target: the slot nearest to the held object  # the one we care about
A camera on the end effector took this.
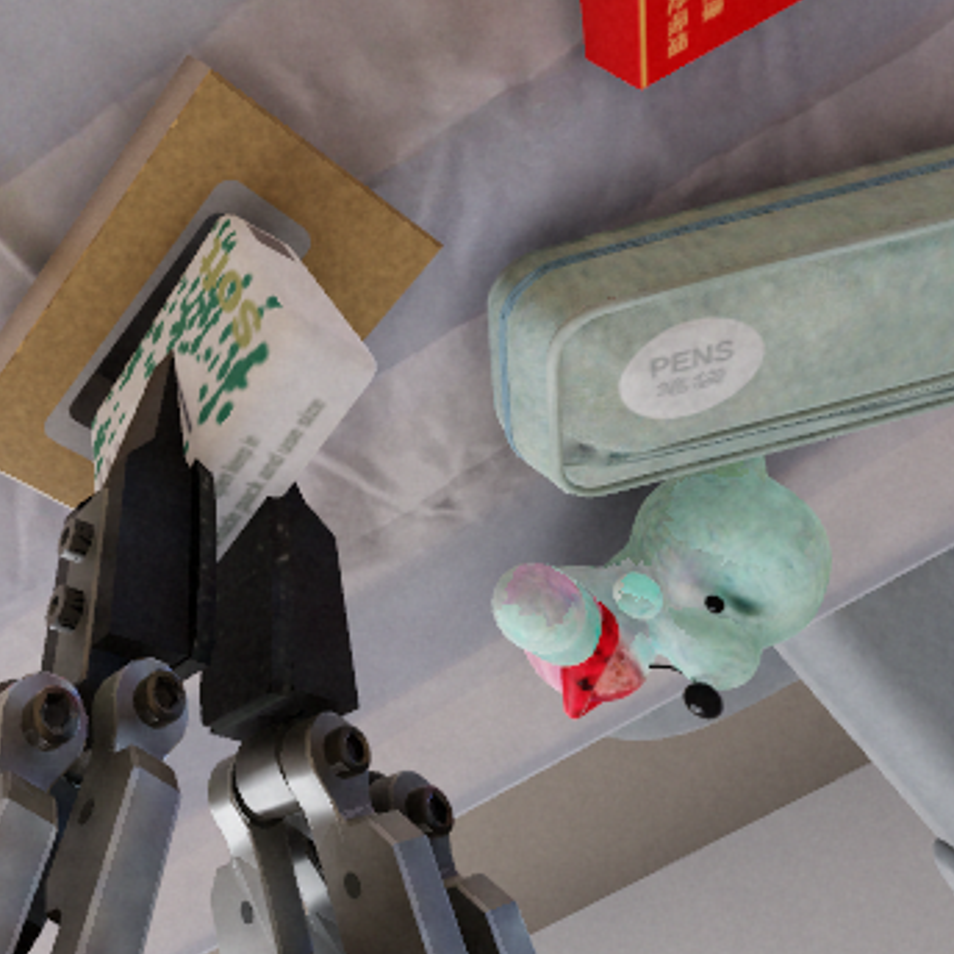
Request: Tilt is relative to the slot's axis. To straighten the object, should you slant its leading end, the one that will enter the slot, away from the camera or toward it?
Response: away
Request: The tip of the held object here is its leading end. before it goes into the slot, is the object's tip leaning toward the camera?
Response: yes
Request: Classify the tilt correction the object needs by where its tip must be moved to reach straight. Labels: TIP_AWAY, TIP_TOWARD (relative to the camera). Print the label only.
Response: TIP_AWAY
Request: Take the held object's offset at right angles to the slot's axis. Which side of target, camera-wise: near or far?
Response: Near.
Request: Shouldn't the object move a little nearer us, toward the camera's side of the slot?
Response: No
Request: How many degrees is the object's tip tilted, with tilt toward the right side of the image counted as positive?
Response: -3°
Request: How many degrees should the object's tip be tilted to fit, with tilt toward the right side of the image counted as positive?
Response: 3°
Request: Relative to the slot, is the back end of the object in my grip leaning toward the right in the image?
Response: Yes
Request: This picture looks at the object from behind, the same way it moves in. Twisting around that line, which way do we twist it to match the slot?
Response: Clockwise.
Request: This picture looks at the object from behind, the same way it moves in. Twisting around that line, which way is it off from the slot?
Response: Counterclockwise.
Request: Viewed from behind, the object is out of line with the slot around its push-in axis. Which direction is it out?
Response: Counterclockwise
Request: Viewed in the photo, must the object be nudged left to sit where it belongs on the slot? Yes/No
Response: Yes
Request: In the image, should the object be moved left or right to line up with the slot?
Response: Left
